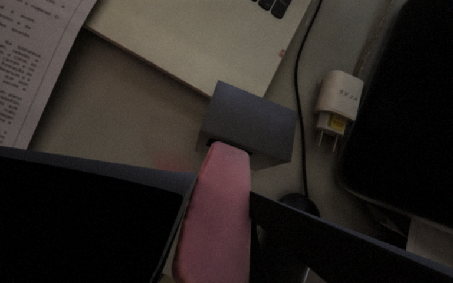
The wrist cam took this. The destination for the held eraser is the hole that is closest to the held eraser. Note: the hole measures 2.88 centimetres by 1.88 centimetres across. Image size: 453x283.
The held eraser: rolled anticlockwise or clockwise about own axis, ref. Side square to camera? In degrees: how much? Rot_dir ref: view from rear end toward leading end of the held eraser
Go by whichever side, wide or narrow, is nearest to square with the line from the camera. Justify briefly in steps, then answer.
Across its leading end, its midline runs from (211, 147) to (242, 158)
Square to the camera, that would run from (210, 150) to (243, 155)
So it's rolled about 14° clockwise
So: clockwise, 14°
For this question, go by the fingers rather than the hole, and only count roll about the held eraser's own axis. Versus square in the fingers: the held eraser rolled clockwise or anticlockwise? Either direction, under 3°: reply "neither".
neither
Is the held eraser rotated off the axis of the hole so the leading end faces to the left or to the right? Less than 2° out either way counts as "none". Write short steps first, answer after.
Leading end at (227, 152)
50 mm back along its center line: (210, 253)
If it were straight, that would be at (200, 248)
The difference has a component of 9.7 px to the right
At about 2.35 px/mm, that's 9.7 / 2.35 = 4.1 mm
Its rear end leans asin(4.1 / 50) = 5° that way, so its leading end points to the left
So: left
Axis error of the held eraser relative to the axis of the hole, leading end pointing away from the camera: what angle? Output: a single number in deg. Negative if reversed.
25
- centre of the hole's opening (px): (228, 149)
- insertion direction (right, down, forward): [0.26, -0.90, 0.34]
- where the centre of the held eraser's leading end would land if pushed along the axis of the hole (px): (229, 145)
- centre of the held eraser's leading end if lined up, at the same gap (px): (226, 156)
